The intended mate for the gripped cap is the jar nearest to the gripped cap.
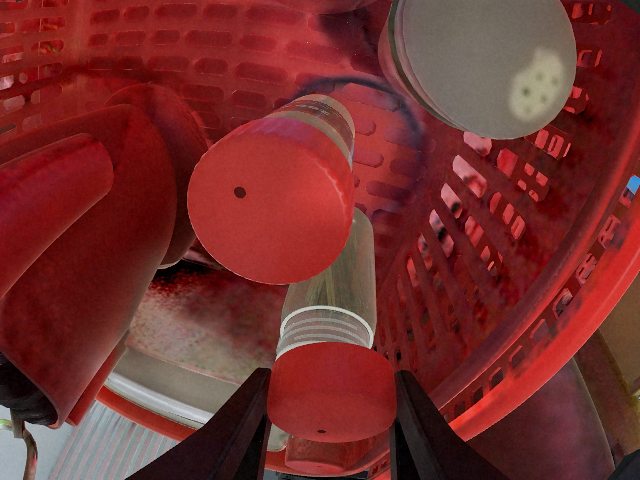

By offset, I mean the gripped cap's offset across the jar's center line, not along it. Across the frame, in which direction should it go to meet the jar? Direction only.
left

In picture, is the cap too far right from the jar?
Yes

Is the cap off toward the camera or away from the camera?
toward the camera

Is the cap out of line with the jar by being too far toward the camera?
Yes

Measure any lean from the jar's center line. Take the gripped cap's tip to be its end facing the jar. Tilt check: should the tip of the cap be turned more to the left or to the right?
right

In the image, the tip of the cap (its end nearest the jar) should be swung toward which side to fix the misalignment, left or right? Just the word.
right

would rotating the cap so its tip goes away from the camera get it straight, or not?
no

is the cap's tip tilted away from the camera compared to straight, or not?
yes
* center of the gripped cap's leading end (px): (332, 379)
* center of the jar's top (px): (321, 371)
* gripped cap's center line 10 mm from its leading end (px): (331, 404)
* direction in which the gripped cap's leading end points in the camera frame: [0.06, -0.52, 0.85]
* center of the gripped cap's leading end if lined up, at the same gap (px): (320, 381)
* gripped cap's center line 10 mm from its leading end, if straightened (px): (329, 404)
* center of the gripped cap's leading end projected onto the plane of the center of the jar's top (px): (333, 370)
